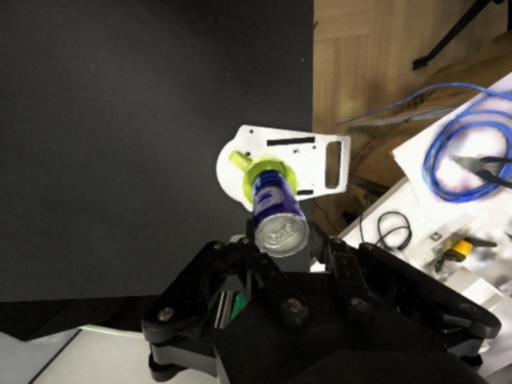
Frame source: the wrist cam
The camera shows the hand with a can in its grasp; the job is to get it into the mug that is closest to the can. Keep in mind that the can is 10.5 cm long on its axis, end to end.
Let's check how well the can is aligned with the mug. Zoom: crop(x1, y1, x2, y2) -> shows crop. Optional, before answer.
crop(200, 120, 340, 260)
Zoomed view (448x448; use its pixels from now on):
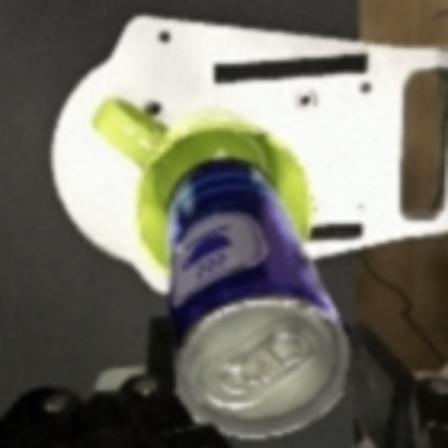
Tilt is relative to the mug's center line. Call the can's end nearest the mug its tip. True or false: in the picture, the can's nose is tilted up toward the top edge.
True
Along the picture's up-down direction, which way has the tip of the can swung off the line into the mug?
Upward
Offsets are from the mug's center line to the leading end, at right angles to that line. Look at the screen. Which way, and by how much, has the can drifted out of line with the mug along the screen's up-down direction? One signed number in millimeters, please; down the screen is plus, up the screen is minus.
-4.2 mm
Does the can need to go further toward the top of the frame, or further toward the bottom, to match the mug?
Further toward the bottom
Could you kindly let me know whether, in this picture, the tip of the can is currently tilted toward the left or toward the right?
The tip is tilted toward the left.
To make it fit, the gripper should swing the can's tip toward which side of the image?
Right
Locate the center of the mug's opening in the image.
(223, 213)
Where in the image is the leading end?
(223, 211)
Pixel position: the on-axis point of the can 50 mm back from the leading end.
(237, 271)
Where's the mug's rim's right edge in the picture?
(308, 214)
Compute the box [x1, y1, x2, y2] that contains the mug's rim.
[139, 129, 307, 291]
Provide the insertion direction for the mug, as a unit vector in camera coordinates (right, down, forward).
[0.02, -0.29, 0.96]
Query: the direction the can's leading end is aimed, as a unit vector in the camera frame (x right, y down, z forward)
[-0.03, -0.47, 0.88]
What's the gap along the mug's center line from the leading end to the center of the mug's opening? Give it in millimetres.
Unclear from this far: roughly 3 to 30 mm. A closer look would settle it.
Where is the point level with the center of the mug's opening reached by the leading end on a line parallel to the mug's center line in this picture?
(222, 205)
